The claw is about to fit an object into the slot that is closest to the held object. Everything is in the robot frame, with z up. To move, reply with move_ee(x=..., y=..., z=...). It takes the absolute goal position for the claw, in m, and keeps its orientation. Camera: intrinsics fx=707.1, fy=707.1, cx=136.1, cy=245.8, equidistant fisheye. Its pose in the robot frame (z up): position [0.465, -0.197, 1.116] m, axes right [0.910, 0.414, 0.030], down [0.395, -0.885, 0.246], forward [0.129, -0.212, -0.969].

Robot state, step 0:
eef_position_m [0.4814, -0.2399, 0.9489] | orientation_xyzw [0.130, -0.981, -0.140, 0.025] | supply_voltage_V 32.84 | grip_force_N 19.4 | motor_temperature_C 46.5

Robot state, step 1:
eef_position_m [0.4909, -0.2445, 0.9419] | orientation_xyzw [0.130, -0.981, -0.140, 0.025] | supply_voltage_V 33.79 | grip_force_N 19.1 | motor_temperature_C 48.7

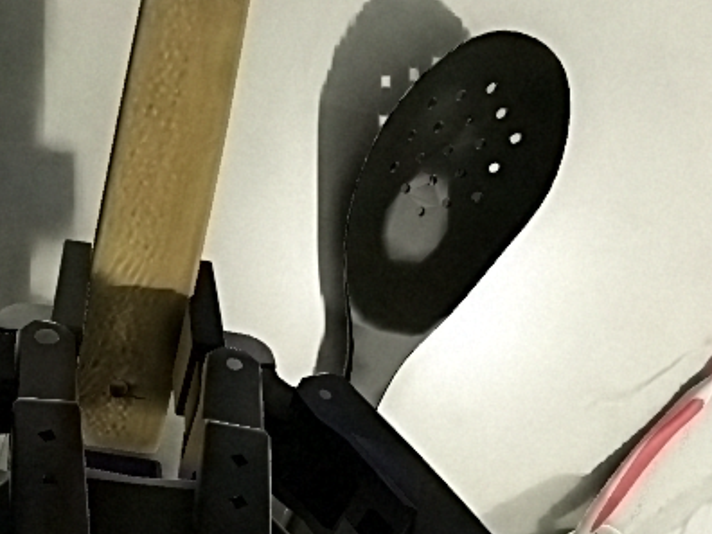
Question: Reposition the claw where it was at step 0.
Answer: move_ee(x=0.4814, y=-0.2399, z=0.9489)
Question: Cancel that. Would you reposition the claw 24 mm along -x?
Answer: move_ee(x=0.4669, y=-0.2445, z=0.9419)
